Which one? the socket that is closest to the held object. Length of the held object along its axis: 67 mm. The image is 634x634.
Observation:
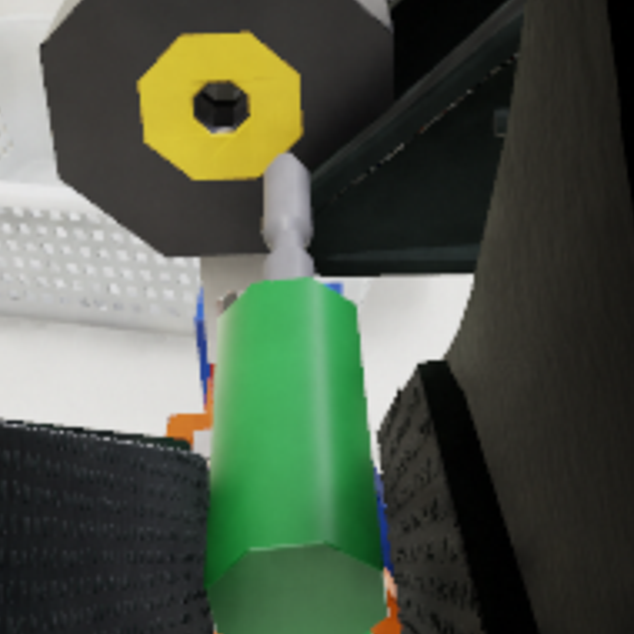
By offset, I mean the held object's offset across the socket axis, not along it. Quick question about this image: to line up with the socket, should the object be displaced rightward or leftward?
It should be displaced leftward.
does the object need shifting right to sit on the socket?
no
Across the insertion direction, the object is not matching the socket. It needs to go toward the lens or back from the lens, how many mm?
Toward the lens, 4 mm.
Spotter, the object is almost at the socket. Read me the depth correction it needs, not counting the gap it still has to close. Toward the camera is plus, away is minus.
+4 mm
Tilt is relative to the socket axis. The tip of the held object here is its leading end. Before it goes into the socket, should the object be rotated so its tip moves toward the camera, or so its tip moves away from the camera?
It should be rotated so its tip moves away from the camera.
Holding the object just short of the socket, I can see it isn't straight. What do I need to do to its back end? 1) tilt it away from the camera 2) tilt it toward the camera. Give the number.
2
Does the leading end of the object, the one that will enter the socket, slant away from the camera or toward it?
toward
